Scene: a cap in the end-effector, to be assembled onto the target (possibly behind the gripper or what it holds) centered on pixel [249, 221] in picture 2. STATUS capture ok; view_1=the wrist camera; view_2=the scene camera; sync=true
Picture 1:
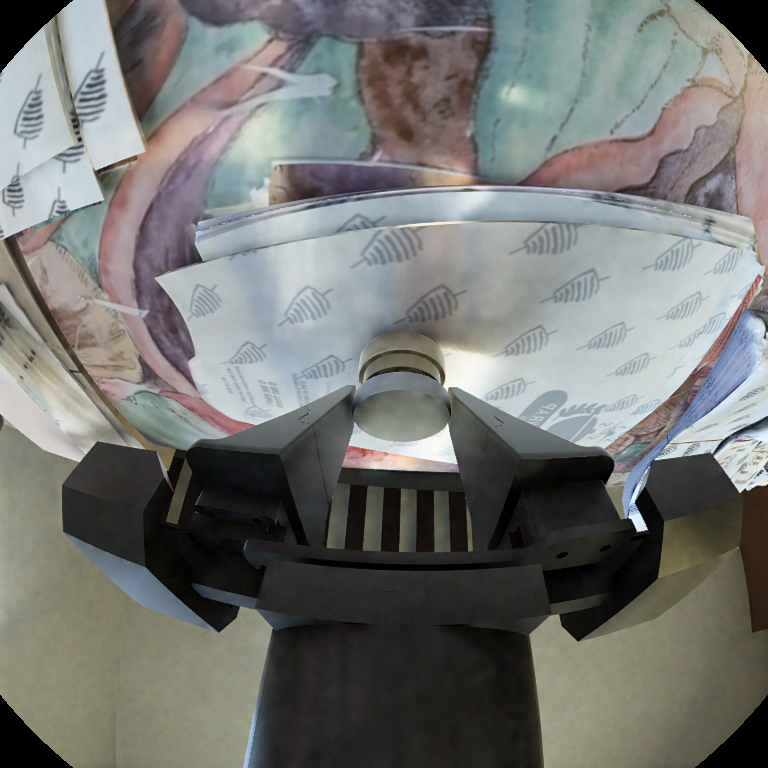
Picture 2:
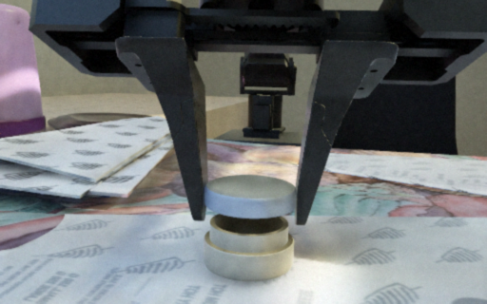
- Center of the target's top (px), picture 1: (401, 392)
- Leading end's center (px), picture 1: (401, 402)
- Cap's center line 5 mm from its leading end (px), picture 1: (401, 412)
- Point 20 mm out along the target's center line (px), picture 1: (400, 433)
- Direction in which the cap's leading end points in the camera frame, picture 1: [0.04, -0.78, 0.62]
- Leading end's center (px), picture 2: (250, 203)
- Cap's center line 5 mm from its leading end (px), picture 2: (250, 192)
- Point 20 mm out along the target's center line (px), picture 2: (250, 176)
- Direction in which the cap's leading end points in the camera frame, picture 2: [-0.03, 0.98, 0.18]
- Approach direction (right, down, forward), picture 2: [-0.02, 0.99, 0.17]
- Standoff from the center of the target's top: 7.1 mm
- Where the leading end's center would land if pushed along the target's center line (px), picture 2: (249, 219)
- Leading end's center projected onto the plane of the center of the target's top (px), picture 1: (402, 388)

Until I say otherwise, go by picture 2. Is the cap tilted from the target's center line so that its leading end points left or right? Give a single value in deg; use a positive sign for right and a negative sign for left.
0

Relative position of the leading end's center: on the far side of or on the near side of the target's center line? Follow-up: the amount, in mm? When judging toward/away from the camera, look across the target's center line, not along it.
2.9 mm to the far side

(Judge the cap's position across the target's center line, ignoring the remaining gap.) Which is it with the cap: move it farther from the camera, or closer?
Move it closer to the camera, 2.9 mm.

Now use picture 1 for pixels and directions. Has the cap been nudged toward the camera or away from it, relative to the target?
Toward it

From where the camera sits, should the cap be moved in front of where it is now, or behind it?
behind
